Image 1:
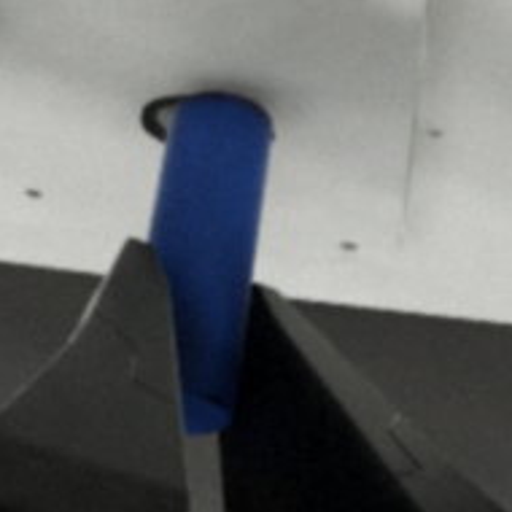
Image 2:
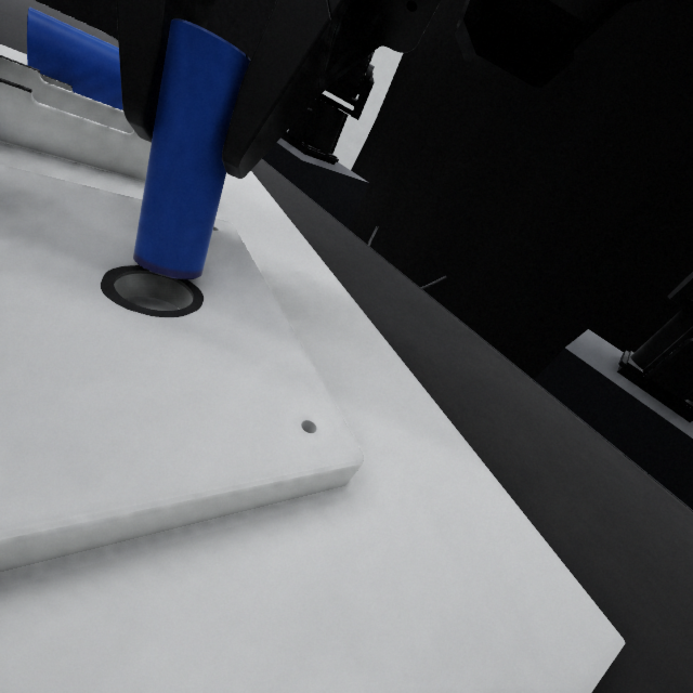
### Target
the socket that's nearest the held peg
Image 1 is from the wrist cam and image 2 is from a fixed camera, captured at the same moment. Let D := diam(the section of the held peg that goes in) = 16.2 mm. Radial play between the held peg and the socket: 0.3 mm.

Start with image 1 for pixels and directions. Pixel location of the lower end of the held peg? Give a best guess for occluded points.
[222, 120]
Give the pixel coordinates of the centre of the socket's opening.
[207, 127]
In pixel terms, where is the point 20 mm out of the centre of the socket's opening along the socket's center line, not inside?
[186, 240]
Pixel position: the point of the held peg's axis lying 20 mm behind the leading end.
[204, 228]
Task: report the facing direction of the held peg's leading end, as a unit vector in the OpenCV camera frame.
[0.16, -0.82, 0.55]
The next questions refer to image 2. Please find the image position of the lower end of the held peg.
[168, 267]
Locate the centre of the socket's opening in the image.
[155, 289]
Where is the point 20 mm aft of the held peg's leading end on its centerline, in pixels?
[184, 188]
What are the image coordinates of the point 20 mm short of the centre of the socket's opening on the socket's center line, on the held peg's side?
[170, 211]
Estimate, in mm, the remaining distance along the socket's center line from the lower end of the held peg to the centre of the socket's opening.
2.3 mm
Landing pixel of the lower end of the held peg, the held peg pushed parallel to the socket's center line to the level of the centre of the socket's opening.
[167, 274]
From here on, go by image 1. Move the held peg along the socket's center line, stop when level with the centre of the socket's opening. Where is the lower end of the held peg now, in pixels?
[224, 107]
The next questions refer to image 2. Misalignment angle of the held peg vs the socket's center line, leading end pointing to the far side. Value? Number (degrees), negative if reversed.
-9.4
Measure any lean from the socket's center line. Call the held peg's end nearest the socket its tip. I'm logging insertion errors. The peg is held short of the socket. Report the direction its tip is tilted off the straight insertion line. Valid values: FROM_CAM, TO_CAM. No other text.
TO_CAM
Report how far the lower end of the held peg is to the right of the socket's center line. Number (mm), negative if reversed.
1.8
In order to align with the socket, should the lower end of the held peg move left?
yes
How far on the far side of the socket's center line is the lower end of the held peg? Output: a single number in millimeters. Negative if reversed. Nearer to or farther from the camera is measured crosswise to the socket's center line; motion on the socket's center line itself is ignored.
8.4
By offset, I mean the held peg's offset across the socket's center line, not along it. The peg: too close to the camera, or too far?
Too far
